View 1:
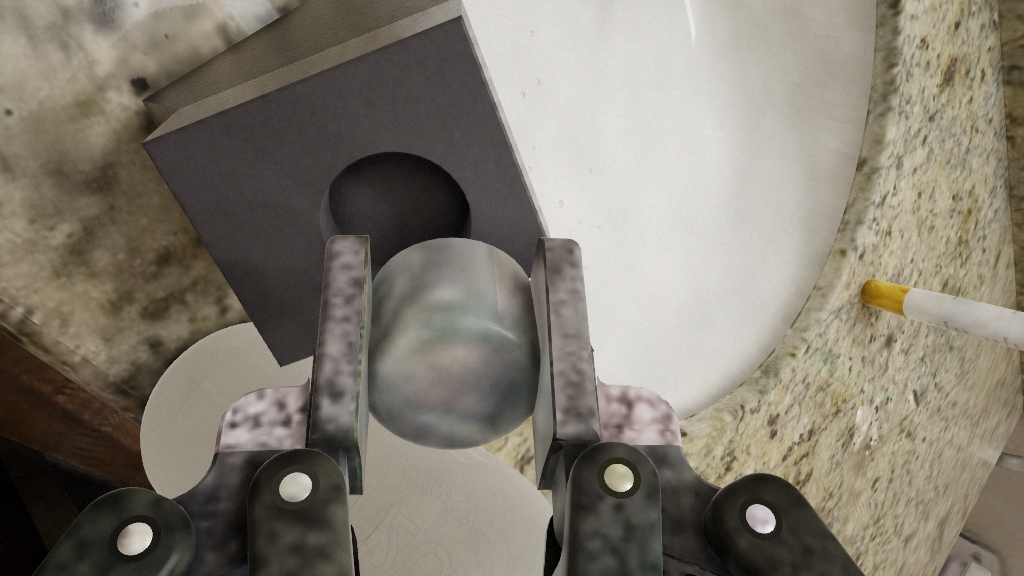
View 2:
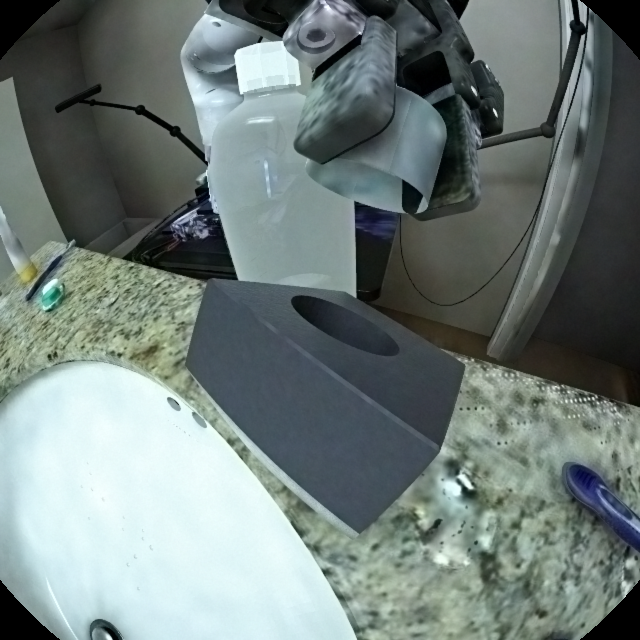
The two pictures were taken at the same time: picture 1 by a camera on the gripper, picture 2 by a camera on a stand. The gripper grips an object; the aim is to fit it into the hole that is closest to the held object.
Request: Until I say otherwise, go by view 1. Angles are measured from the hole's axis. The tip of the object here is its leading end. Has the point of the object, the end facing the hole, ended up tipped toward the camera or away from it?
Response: Toward the camera
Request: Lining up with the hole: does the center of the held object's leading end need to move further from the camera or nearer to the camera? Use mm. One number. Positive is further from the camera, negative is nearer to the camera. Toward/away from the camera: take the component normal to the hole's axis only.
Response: -1
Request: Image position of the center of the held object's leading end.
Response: (452, 307)
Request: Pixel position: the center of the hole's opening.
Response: (396, 224)
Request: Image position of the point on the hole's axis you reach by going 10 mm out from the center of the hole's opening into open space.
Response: (393, 243)
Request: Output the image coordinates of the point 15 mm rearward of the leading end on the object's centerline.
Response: (453, 361)
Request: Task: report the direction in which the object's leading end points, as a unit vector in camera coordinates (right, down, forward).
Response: [-0.07, -0.60, 0.80]
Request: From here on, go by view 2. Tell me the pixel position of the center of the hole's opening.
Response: (346, 322)
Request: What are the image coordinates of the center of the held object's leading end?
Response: (365, 188)
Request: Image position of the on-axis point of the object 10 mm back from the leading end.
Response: (377, 153)
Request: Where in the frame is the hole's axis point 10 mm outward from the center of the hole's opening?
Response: (362, 290)
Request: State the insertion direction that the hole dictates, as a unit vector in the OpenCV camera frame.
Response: [-0.41, 0.87, 0.29]
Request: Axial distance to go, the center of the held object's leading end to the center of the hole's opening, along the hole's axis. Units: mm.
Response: 34 mm
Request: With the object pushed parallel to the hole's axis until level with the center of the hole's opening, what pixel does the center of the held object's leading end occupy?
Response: (308, 312)
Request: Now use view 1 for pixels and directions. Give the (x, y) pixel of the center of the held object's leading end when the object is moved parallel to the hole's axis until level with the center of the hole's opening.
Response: (451, 232)
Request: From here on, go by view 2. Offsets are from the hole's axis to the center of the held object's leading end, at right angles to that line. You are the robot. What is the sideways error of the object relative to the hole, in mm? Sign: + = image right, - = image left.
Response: -10 mm
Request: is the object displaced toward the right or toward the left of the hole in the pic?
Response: toward the left
